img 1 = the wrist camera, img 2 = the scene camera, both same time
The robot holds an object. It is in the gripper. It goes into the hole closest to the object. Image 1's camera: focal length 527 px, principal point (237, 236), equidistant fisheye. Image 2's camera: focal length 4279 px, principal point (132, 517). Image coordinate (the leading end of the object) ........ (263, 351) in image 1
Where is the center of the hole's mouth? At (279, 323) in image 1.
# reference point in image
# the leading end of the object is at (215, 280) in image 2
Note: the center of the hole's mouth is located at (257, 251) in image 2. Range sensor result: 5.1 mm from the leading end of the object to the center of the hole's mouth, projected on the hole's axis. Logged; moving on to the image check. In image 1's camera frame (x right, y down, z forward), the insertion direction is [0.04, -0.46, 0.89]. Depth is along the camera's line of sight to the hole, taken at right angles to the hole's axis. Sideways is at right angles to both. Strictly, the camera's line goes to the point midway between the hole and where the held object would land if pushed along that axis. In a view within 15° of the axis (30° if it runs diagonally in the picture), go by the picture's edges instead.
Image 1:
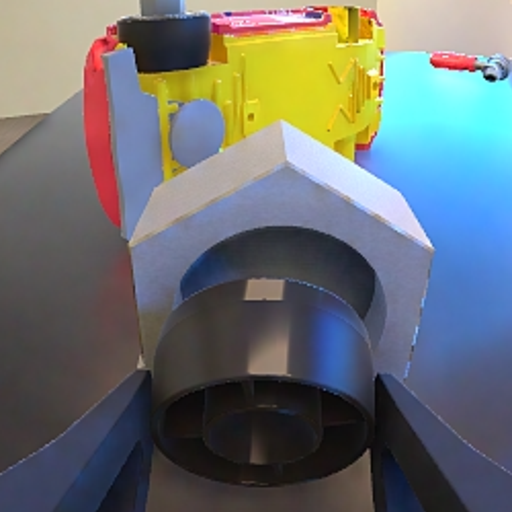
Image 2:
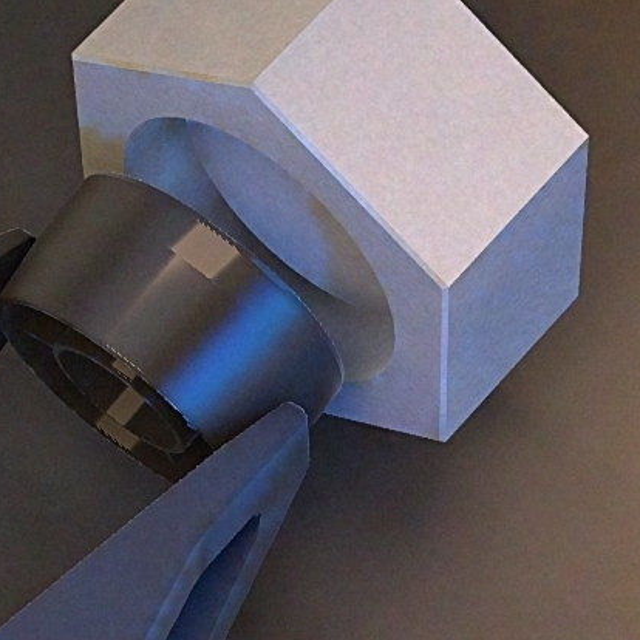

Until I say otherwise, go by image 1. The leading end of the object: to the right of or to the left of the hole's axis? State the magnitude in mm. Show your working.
Leading end at (263, 351), hole at (279, 323)
Gap along the axis ≈ 5.1 mm
Pushed straight in, it lands at (263, 337)
Its miss has a component of 16.6 px left
Scale that way ≈ 4.37 px/mm
Offset = 16.6 / 4.37 = 3.8 mm
So: 3.8 mm left
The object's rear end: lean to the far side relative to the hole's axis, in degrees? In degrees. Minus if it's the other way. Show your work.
Leading end at (263, 351)
20 mm back along its center line: (262, 428)
If it were straight, that would be at (263, 417)
The difference has a component of 12.9 px to the far side
At about 3.39 px/mm, that's 12.9 / 3.39 = 3.8 mm
Its rear end leans asin(3.8 / 20) = 11° that way, so its leading end points to the near side
So: 11
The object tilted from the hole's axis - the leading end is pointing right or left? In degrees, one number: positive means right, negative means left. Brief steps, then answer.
Leading end at (263, 351)
20 mm back along its center line: (262, 428)
If it were straight, that would be at (263, 417)
The difference has a component of 1.8 px left
At about 5.11 px/mm, that's 1.8 / 5.11 = 0.4 mm
Its rear end leans asin(0.4 / 20) = 1° that way, so its leading end points right
So: 1
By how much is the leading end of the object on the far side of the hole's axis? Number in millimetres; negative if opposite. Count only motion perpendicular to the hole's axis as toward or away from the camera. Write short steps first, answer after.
Image 1: leading end at (263, 351), hole at (279, 323)
Image 2: leading end at (215, 280), hole at (257, 251)
Let g be the gap along the axis, d the offset away from image 1's camera, and s the offset to the right in image 1
s ≈ -3.8 mm
In image 1 it looks 6.3 mm out along the axis: 0.6 g + 0.8 d + 0.02 s = 6.3
In image 2 it looks 7.0 mm out along the axis: 0.9 g + 0.39 d - 0.21 s = 7.0
Solving: g = 5.1 mm, d = 4.2 mm
So: 4.2
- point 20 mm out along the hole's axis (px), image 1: (282, 383)
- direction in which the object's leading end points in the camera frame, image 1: [0.04, -0.62, 0.78]
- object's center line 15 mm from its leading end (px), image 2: (150, 359)
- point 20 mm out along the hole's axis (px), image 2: (167, 344)
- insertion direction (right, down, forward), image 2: [0.63, -0.67, 0.38]
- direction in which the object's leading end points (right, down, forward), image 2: [0.62, -0.76, 0.21]
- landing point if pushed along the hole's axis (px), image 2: (238, 256)
